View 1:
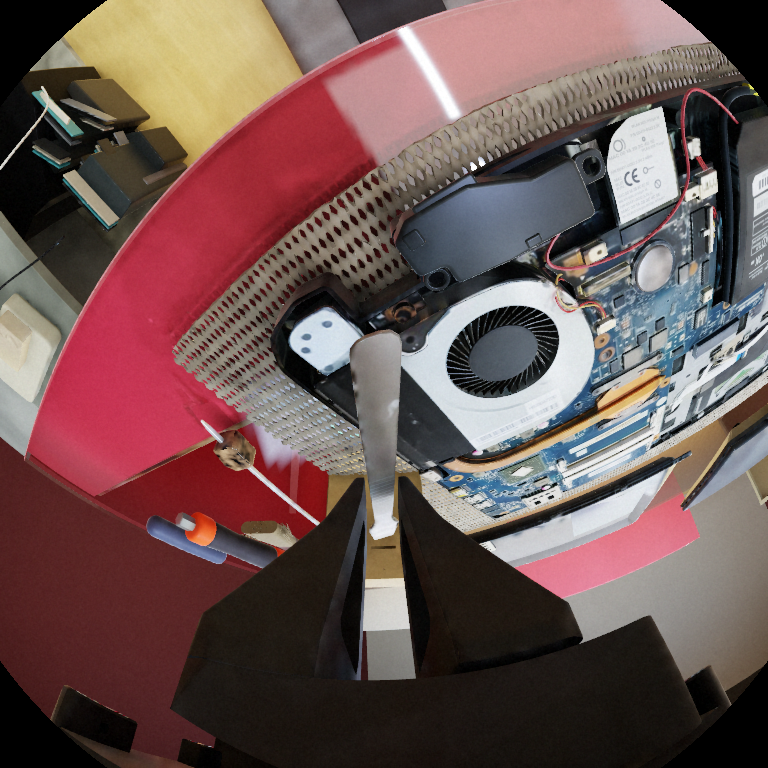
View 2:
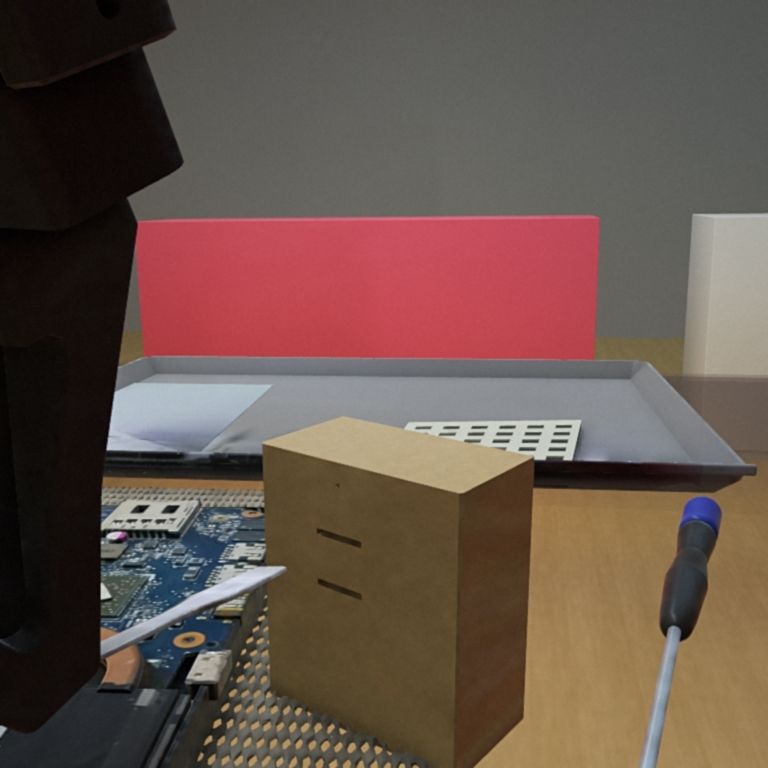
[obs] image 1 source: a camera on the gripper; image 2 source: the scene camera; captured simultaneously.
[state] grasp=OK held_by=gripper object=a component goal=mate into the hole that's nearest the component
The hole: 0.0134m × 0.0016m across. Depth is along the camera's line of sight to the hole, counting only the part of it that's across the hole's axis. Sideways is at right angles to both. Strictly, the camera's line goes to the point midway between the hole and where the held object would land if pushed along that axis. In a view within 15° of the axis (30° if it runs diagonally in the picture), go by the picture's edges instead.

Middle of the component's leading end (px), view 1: (384, 536)
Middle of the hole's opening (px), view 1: (383, 547)
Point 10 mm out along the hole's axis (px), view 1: (383, 542)
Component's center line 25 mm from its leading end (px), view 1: (383, 520)
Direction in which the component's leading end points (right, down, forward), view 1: [0.02, 0.69, 0.72]
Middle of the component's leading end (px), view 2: (275, 567)
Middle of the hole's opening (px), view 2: (338, 537)
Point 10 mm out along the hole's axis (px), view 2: (308, 552)
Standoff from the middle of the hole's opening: 19.8 mm
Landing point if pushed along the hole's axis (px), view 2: (336, 537)
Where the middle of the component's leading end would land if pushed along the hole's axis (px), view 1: (384, 547)
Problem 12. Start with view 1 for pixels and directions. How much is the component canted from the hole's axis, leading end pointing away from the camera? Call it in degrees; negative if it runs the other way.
0
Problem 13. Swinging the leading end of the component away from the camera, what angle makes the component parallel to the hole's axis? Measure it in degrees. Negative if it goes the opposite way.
0
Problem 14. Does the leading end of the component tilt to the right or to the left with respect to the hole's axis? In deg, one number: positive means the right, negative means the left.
0
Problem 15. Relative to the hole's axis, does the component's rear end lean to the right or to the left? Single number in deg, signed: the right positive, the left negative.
0
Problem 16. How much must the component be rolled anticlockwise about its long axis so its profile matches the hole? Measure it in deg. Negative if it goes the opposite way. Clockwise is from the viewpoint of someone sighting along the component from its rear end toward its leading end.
-18
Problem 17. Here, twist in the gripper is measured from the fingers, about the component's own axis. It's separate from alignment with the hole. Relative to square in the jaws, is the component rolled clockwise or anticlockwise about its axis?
Anticlockwise
